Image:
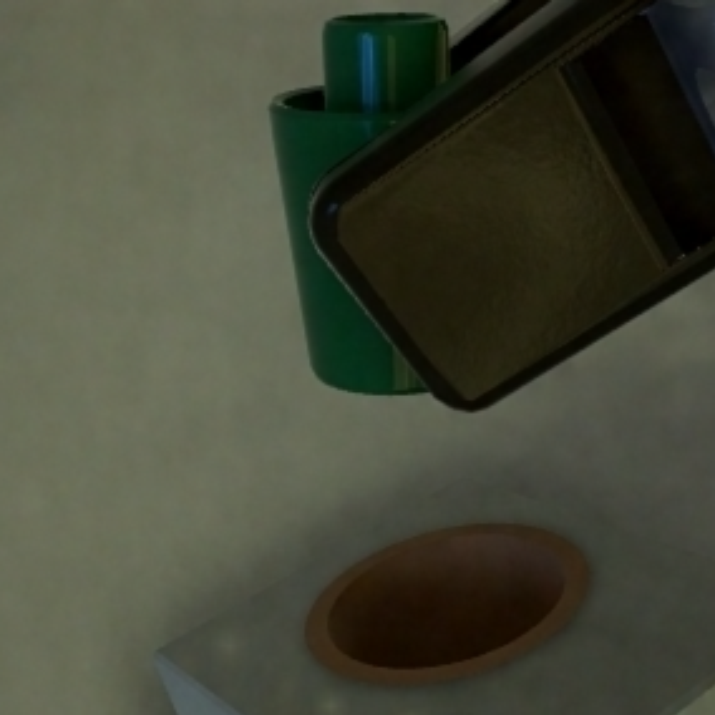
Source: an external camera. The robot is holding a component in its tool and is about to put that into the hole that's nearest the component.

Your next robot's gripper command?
Swing the component's rear end 12° left, pivoting on its leading end. Move the component 4 mm towards the camera. Then push it straight in.
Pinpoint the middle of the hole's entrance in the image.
(444, 596)
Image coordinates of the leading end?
(398, 365)
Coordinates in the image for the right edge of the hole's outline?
(563, 565)
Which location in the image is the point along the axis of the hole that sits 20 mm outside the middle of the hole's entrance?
(393, 403)
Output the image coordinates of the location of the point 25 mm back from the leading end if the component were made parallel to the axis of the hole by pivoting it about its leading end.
(319, 65)
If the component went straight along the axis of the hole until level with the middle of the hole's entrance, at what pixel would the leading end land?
(451, 571)
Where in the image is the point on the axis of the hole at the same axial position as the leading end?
(388, 385)
